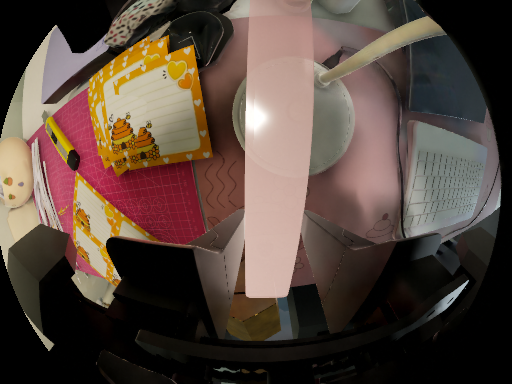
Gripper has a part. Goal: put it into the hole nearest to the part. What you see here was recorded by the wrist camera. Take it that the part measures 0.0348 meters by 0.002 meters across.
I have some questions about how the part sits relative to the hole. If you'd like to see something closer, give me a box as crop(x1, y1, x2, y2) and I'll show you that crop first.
crop(190, 170, 370, 350)
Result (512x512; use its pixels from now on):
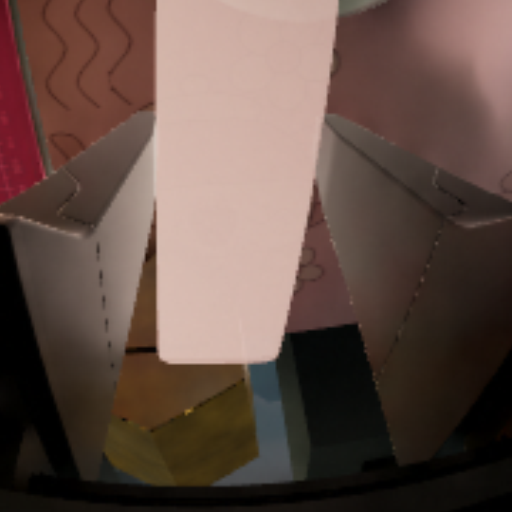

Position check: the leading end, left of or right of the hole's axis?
right

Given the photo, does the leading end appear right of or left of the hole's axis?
right

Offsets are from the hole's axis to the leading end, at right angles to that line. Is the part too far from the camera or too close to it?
Too close to the camera, by 14.0 mm.

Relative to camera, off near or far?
Near

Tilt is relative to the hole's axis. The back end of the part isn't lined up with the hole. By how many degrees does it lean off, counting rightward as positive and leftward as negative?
+10.7°

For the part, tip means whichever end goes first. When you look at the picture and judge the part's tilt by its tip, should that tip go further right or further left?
The tip should go further right.

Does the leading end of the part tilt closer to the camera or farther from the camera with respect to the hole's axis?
farther

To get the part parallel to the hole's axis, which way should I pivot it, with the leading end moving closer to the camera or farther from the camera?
closer

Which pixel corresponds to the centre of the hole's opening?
(155, 349)

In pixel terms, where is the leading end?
(218, 361)

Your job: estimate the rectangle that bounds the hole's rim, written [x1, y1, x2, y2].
[101, 340, 211, 355]

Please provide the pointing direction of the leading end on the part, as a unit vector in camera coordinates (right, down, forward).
[-0.02, 0.94, 0.35]

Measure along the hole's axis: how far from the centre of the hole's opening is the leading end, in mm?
3.0 mm

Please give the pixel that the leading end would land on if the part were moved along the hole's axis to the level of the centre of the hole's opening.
(219, 367)
